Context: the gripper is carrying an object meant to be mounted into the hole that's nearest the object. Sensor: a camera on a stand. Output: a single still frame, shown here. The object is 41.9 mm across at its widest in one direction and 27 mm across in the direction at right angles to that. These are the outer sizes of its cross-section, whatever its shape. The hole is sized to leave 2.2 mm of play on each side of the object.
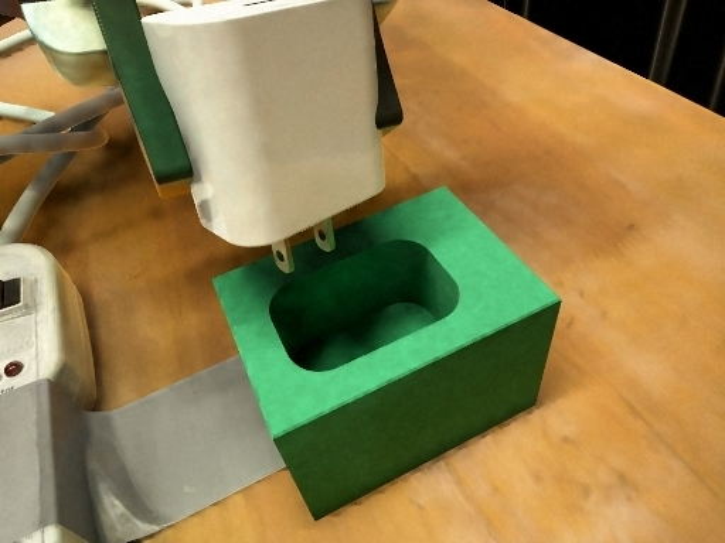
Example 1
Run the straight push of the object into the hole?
No. Tilt the object's rear end 3.3° left and 13.1° toward the camera, pivoting on its leading end. Twist it 18.3° clockwise, as seen from its rear end. Move the object 12 mm right and 8 mm toward the camera. Then push it straight in.

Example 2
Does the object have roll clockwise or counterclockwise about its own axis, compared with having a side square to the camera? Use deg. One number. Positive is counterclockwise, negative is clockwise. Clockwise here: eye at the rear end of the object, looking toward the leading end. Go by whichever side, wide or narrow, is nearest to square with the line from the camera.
+32.0

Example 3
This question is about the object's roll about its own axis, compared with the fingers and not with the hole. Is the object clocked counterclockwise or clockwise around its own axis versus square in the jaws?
counterclockwise
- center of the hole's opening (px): [363, 299]
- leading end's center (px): [306, 259]
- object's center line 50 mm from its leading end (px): [268, 45]
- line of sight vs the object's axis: 59.3°
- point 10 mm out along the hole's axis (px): [358, 272]
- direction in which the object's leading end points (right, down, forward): [0.09, 0.83, 0.54]
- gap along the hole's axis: 11 mm
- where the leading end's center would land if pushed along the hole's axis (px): [314, 287]
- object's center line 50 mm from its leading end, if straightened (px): [254, 66]
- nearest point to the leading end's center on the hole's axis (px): [358, 270]
